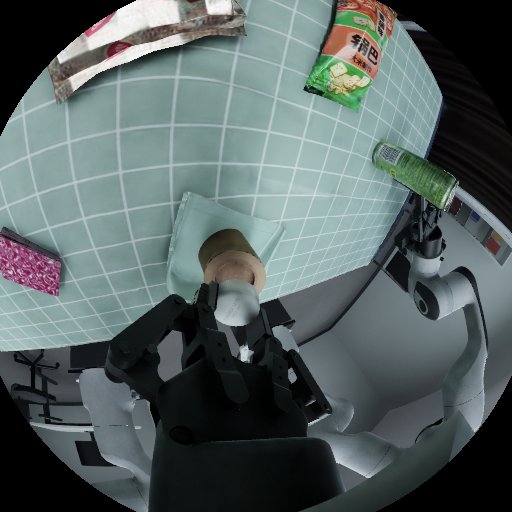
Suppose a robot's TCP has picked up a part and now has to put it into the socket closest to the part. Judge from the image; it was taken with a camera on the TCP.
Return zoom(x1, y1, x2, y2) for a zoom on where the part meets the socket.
zoom(140, 230, 260, 350)
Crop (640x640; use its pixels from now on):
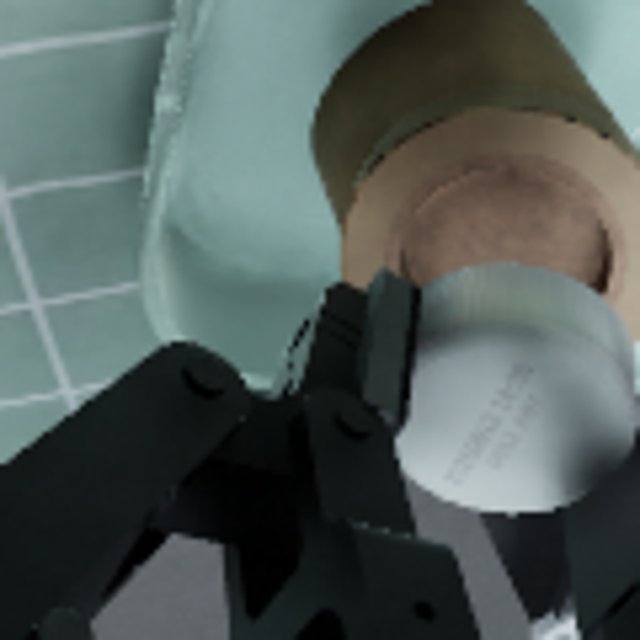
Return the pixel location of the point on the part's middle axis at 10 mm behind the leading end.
(506, 404)
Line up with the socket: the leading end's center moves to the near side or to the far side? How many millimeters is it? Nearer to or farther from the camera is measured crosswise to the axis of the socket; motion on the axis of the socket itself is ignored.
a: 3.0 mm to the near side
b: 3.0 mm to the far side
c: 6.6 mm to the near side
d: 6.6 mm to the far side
b
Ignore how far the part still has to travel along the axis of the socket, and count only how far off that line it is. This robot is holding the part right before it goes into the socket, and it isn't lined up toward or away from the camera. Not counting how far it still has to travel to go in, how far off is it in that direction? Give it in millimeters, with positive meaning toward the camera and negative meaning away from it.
+3.0 mm
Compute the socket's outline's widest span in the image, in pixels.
212
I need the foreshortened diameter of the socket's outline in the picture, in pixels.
186
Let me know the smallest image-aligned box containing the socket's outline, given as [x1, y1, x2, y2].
[400, 168, 611, 354]
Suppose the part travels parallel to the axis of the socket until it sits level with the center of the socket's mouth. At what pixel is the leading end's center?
(505, 252)
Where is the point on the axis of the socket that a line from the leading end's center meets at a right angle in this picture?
(511, 379)
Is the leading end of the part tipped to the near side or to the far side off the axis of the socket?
Near side
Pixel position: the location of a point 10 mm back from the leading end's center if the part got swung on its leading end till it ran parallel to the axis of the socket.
(511, 399)
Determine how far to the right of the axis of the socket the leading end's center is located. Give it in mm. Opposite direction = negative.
-0.1
